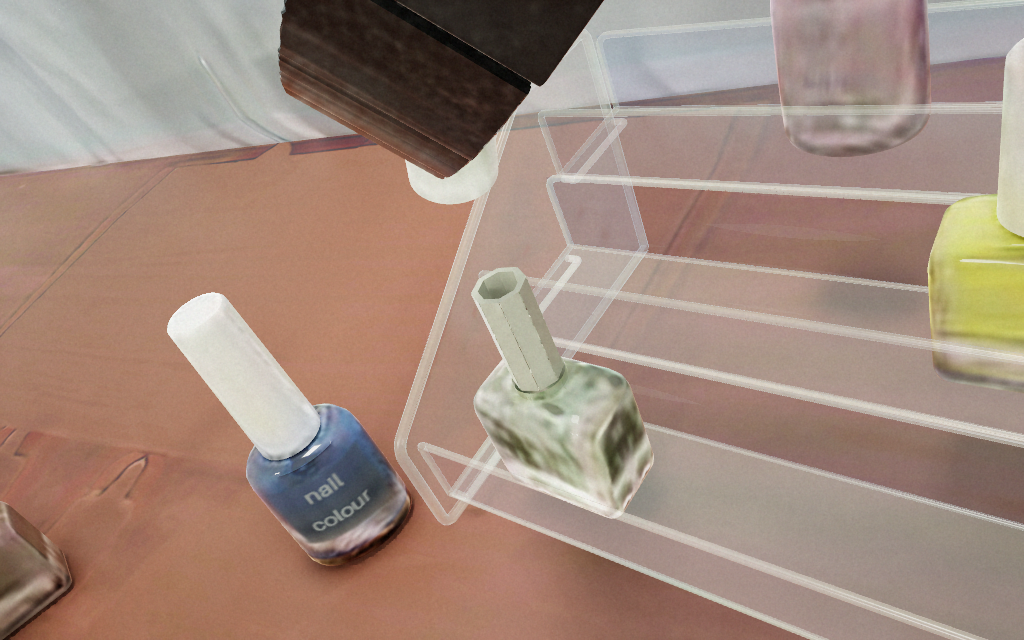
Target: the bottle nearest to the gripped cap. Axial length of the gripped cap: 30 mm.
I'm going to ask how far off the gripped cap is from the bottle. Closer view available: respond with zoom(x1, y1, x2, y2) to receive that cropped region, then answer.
zoom(330, 80, 670, 420)
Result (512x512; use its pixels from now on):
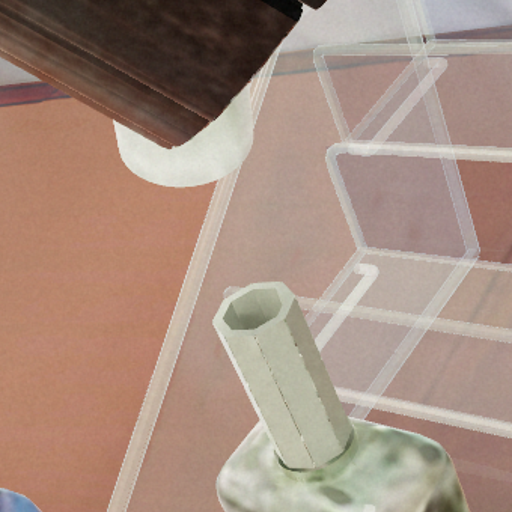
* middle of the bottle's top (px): [253, 308]
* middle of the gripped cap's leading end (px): [186, 138]
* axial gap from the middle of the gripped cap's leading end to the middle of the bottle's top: 31 mm
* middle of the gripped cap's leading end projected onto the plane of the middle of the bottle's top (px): [271, 328]

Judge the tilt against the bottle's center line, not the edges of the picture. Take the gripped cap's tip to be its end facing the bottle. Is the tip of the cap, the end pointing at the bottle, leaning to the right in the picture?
No

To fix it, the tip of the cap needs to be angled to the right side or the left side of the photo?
It needs to be angled to the right side.

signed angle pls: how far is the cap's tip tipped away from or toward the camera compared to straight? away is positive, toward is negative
+18°

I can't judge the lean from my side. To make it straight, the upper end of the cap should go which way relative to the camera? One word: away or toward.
away

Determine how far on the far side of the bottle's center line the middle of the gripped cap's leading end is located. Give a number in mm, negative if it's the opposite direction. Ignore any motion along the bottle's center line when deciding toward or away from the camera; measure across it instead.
-6

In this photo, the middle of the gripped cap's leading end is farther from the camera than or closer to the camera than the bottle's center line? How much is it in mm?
closer, 6 mm

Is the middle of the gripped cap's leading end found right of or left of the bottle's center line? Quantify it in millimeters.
right, 1 mm
